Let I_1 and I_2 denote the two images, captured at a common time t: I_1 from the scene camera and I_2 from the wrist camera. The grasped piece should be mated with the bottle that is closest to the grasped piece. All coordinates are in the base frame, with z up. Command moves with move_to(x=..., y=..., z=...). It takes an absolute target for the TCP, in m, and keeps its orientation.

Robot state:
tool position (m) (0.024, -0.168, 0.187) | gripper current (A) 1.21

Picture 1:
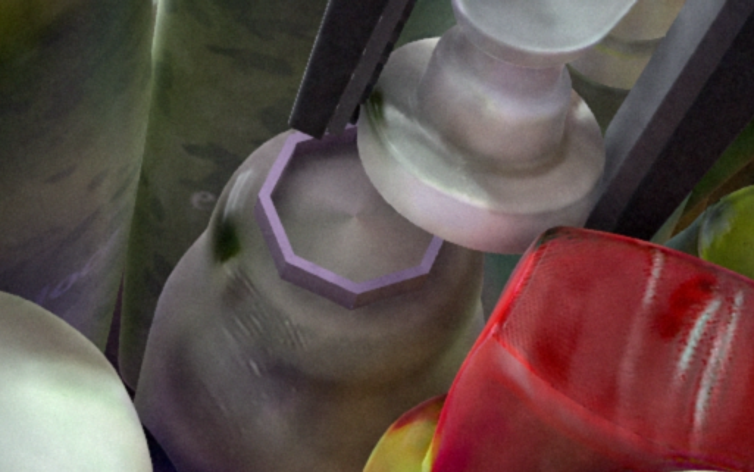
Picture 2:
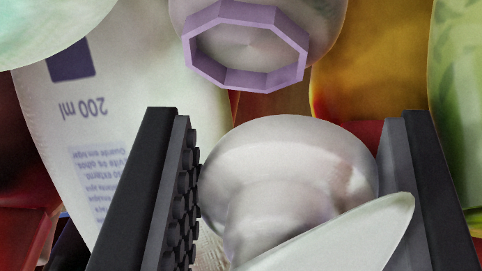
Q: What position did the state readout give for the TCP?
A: (0.024, -0.168, 0.187)
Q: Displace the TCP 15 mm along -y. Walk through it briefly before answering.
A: Now at (0.024, -0.168, 0.187)
Move by (0.000, -0.015, 0.000)
x: 0.024 + 0.000 = 0.024
y: -0.168 - 0.015 = -0.183
z: 0.187 + 0.000 = 0.187
Answer: move_to(x=0.024, y=-0.183, z=0.187)
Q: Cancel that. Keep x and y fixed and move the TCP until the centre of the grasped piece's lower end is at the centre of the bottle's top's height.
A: move_to(x=0.024, y=-0.168, z=0.164)
